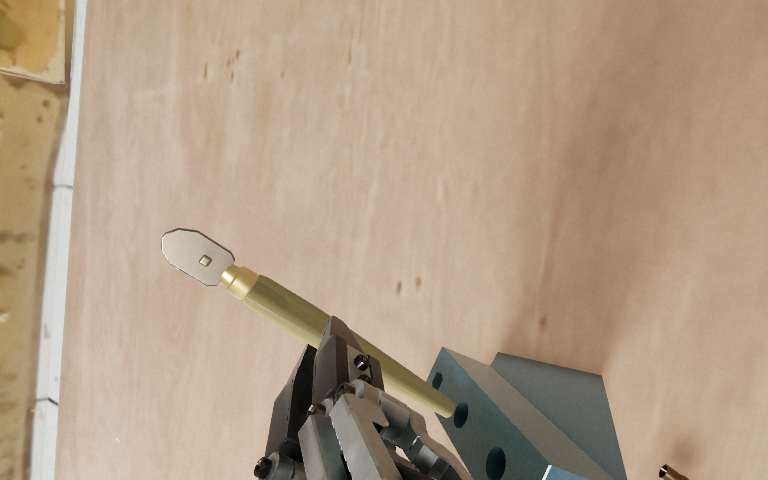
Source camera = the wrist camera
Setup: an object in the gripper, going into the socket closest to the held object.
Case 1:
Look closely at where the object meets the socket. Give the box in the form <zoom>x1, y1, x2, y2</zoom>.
<zoom>360, 340, 500, 480</zoom>
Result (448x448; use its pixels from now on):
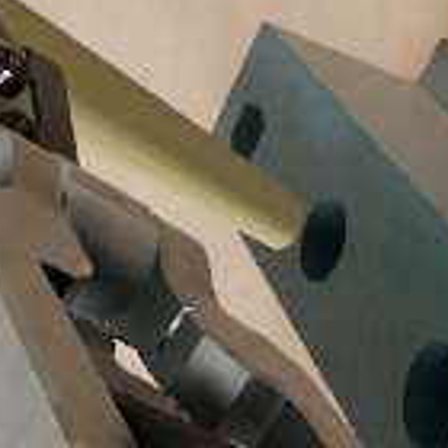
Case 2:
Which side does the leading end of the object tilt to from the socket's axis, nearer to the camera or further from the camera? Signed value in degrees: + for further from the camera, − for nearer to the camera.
+11
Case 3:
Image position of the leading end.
(284, 221)
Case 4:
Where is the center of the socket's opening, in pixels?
(322, 238)
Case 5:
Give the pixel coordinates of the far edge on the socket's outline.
(302, 230)
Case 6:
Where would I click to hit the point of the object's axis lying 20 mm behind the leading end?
(189, 163)
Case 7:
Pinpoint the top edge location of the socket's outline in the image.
(334, 195)
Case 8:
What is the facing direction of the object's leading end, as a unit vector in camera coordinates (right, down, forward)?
[0.76, 0.57, 0.31]
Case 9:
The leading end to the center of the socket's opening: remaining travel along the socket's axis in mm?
6.1 mm
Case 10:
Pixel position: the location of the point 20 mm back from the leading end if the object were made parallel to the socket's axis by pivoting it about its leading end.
(171, 178)
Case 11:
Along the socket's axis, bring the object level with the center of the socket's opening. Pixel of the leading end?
(317, 234)
